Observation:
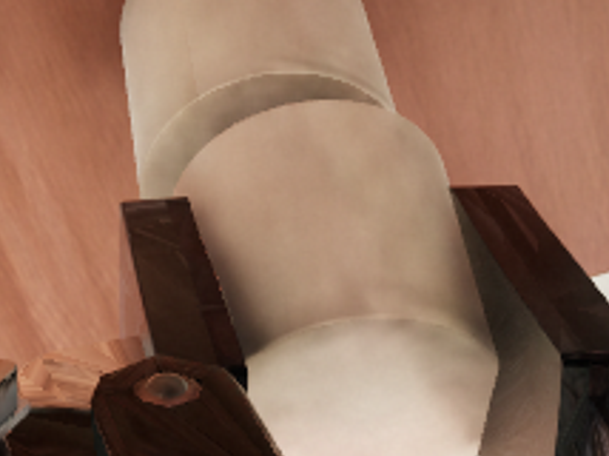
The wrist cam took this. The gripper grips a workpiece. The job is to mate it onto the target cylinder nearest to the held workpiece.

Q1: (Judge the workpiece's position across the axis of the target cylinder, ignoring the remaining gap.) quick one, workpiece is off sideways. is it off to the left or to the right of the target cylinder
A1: to the right
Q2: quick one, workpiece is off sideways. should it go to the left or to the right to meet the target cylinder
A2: to the left
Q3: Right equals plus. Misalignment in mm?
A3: 2.8 mm
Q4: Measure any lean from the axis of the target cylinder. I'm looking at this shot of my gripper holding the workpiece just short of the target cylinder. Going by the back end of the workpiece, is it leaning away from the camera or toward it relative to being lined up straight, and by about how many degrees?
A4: Away from the camera, 4°
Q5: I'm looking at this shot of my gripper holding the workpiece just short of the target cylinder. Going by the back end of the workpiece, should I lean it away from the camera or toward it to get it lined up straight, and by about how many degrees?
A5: Toward the camera, 4°
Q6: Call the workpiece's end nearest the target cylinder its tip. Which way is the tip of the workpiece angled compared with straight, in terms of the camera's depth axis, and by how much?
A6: Toward the camera, 4°
